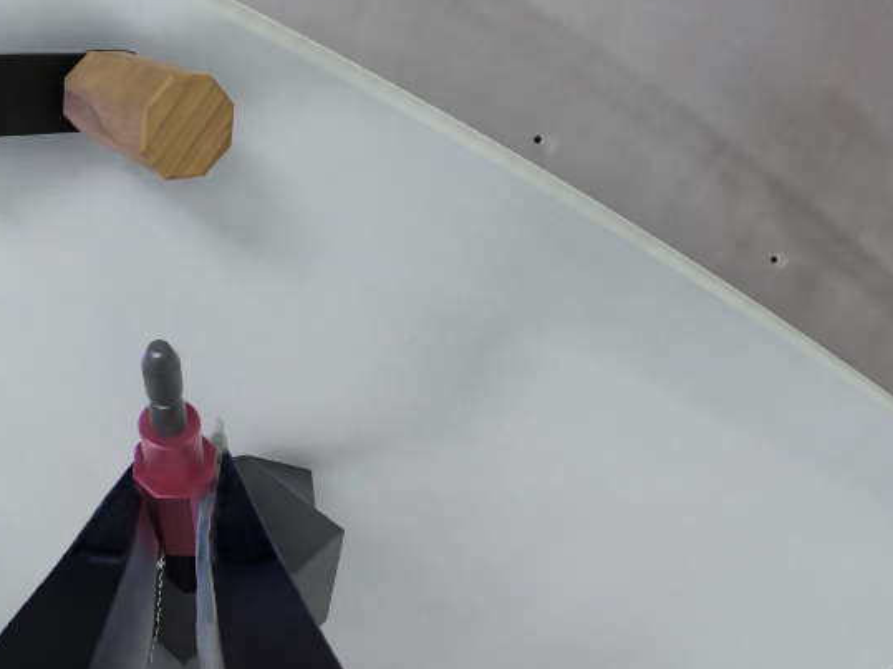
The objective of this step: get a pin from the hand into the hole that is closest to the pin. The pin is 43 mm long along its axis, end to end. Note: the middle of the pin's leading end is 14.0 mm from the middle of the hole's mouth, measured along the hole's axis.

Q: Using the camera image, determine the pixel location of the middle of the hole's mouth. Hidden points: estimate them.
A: (201, 559)

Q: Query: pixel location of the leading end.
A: (184, 524)

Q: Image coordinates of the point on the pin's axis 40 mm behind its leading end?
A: (161, 364)

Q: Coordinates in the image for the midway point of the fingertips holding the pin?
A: (182, 476)

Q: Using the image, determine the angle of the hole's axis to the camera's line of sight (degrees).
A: 32°

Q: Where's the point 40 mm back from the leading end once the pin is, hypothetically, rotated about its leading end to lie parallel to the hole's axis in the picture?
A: (170, 308)

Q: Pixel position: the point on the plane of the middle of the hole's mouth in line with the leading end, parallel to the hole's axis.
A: (187, 574)

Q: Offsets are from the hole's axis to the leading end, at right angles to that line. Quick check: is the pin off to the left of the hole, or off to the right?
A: It's off to the left.

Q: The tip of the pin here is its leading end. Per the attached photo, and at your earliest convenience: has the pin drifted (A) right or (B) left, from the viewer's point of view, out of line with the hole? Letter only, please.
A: B

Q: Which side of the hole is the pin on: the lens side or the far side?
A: the lens side

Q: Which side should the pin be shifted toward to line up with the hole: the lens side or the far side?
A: the far side

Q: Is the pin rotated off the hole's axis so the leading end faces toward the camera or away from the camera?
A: Away

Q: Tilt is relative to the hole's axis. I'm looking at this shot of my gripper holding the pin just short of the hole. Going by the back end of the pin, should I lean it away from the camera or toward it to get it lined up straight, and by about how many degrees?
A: Away from the camera, 11°

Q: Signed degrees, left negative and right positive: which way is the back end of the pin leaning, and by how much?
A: -2°

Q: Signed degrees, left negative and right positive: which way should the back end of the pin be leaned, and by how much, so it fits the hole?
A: +2°
